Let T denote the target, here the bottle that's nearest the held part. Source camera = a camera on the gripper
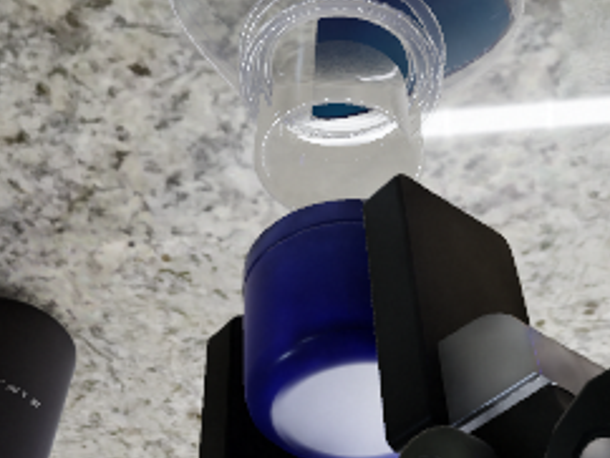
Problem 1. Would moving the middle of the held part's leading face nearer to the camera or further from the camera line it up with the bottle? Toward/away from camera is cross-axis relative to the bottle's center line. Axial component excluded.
Nearer
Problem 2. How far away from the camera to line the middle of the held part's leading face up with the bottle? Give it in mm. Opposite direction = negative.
-14.6
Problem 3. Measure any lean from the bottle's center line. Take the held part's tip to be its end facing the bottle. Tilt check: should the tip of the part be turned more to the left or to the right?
right
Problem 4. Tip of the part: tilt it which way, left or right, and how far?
5° to the right
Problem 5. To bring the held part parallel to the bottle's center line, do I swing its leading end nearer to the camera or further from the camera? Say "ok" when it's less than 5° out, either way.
ok
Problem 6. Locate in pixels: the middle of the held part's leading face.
(346, 272)
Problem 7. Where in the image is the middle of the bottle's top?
(338, 161)
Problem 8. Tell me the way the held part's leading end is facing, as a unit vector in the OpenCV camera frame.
[-0.01, -0.58, 0.82]
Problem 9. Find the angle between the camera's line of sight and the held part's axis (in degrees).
49°
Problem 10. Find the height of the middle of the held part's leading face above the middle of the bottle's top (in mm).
8.3 mm
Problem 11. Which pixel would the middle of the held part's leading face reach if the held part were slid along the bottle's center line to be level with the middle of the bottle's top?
(346, 232)
